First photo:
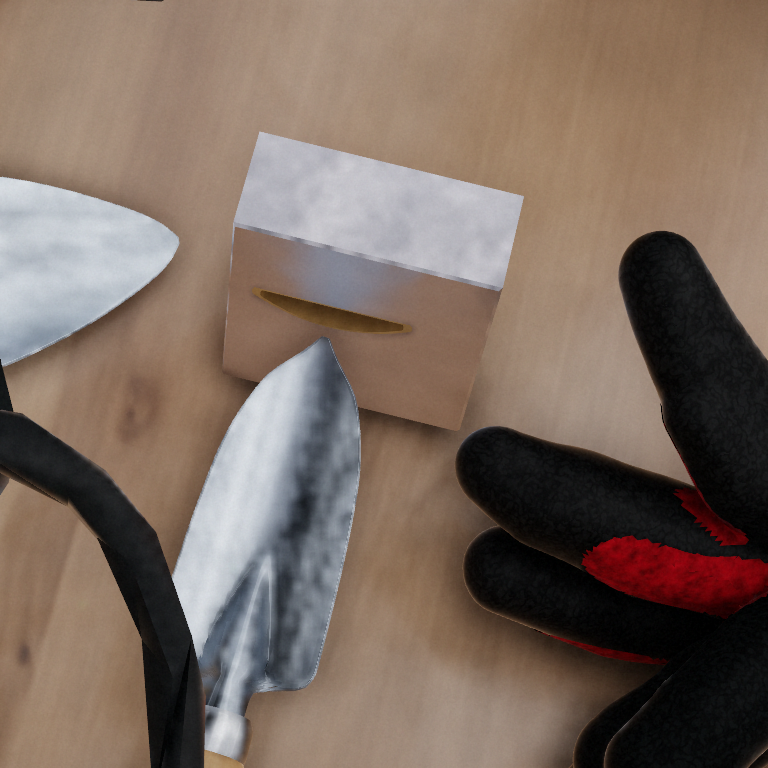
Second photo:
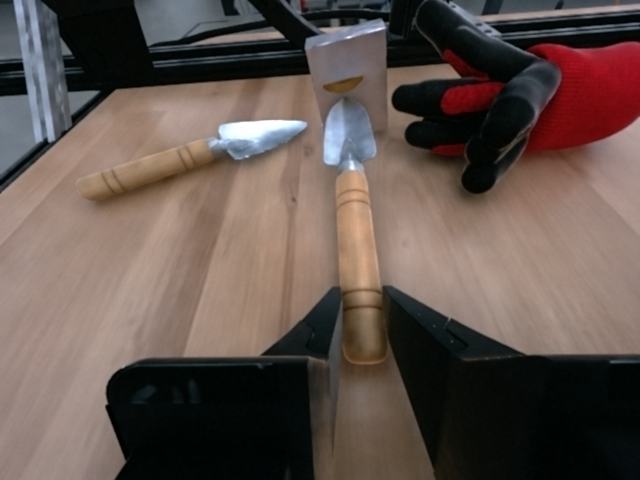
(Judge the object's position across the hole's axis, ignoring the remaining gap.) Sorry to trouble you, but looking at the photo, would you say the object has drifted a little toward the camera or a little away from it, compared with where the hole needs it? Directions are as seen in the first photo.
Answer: away
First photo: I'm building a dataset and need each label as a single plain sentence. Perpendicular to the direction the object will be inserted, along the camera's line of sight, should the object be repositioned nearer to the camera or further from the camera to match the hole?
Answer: It should be repositioned nearer to the camera.
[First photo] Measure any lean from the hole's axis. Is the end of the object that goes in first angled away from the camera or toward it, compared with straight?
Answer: toward
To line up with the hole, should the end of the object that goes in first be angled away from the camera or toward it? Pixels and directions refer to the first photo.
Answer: away
